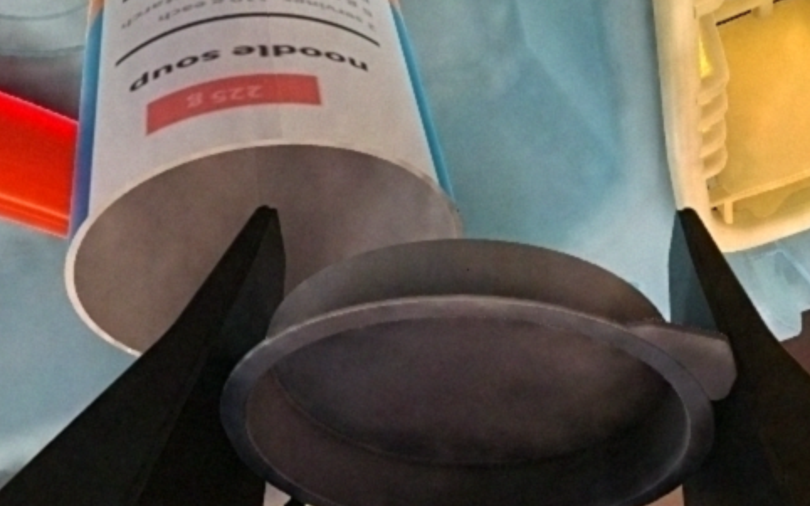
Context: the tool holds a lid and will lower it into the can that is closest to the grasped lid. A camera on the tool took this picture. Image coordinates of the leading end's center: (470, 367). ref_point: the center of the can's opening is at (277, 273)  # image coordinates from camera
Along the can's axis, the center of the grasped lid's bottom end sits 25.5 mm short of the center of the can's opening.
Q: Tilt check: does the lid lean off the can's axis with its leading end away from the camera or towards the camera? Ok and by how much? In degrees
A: Away, 4 degrees
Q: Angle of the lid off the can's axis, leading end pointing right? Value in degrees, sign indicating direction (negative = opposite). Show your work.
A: Leading end at (470, 367)
10 mm back along its center line: (468, 431)
If it were straight, that would be at (487, 431)
The difference has a component of 19.2 px left
At about 7.23 px/mm, that's 19.2 / 7.23 = 2.7 mm
Its rear end leans asin(2.7 / 10) = 16° that way, so its leading end points right
Final answer: 16
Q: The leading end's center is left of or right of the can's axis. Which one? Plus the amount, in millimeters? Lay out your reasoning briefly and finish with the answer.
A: Leading end at (470, 367), can at (277, 273)
Gap along the axis ≈ 25.5 mm
Pushed straight in, it lands at (434, 232)
Its miss has a component of 161.8 px right
Scale that way ≈ 6.17 px/mm
Offset = 161.8 / 6.17 = 26.2 mm
Final answer: Right, 26.2 mm
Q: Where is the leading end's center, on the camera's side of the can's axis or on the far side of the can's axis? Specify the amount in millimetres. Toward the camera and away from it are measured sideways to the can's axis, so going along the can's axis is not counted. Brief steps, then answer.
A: Leading end at (470, 367), can at (277, 273)
Gap along the axis ≈ 25.5 mm
Pushed straight in, it lands at (434, 232)
Its miss has a component of 10.1 px towards the camera
Scale that way ≈ 3.62 px/mm
Offset = 10.1 / 3.62 = 2.8 mm
Final answer: Camera's side, 2.8 mm
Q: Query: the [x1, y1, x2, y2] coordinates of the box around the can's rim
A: [73, 143, 456, 369]
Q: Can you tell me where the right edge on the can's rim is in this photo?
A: (457, 237)
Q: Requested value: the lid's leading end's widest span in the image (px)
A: 408 px
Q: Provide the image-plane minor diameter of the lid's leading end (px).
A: 220 px
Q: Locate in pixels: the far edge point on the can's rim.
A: (306, 362)
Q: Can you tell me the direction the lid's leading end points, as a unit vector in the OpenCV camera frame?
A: [0.02, -0.71, 0.70]
